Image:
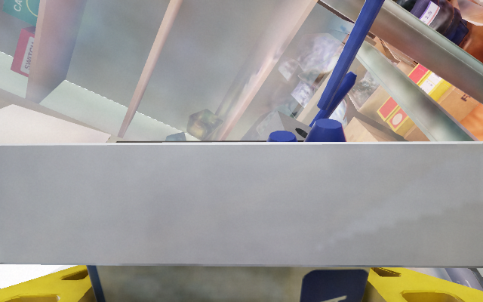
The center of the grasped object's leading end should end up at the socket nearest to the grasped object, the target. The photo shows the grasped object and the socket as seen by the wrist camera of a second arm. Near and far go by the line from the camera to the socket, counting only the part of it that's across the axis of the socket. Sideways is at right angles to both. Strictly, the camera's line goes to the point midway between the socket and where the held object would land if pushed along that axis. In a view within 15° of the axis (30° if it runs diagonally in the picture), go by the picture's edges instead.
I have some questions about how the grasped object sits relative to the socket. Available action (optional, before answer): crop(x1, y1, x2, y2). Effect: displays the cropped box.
crop(260, 80, 370, 190)
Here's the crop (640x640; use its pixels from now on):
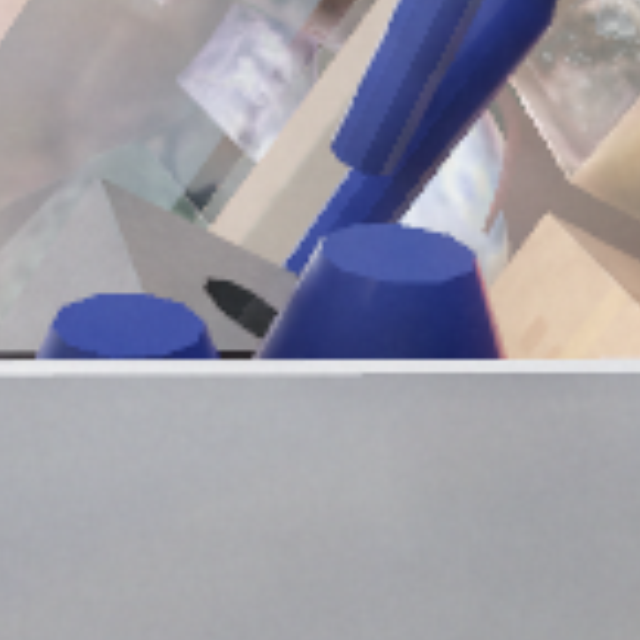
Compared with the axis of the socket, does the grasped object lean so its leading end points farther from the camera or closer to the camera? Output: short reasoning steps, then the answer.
If it were straight, the grasped object would be seen about 78° from end-on
It's seen about 62° from end-on
Its rear end leans 78 - 62 = 16° closer to the camera, so its leading end points farther from the camera
Answer: farther
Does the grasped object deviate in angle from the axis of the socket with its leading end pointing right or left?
right
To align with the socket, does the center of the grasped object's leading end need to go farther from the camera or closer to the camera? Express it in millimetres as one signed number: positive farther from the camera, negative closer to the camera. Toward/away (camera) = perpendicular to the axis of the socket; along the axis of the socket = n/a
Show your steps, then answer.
Leading end at (362,155), socket at (253,313)
Gap along the axis ≈ 21.7 mm
Pushed straight in, it lands at (256,303)
Its miss has a component of 9.8 px farther from the camera
Scale that way ≈ 2.49 px/mm
Offset = 9.8 / 2.49 = 3.9 mm
Answer: -3.9
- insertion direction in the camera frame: [-0.48, 0.76, 0.43]
